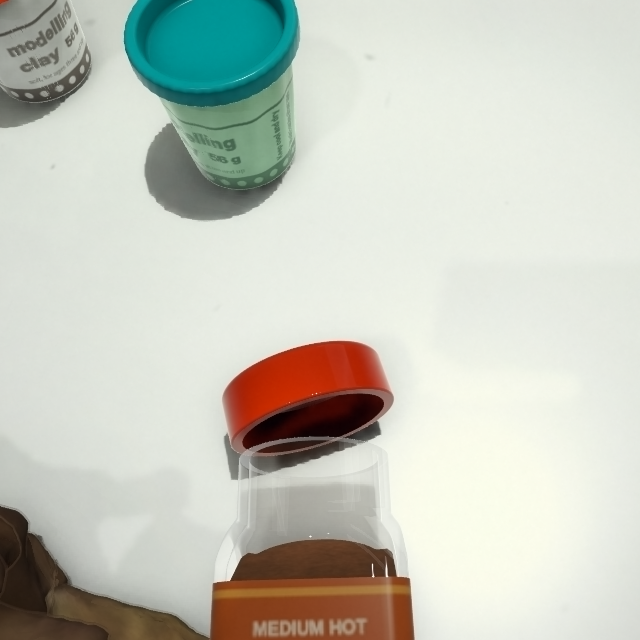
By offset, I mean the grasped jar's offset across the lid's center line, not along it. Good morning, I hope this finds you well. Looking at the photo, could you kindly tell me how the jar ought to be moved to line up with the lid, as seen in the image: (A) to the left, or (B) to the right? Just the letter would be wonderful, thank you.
B
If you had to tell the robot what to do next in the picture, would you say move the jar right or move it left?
I'd say move it right.
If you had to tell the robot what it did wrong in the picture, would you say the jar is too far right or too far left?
I'd say it's too far left.
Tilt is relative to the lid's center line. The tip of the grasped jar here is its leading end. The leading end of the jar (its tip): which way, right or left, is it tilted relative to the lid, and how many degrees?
Right, 15°
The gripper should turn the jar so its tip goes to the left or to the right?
So the tip goes to the left.
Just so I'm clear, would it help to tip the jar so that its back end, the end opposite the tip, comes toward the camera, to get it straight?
No
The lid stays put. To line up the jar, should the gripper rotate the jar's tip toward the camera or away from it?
Rotate the tip 3° toward the camera.
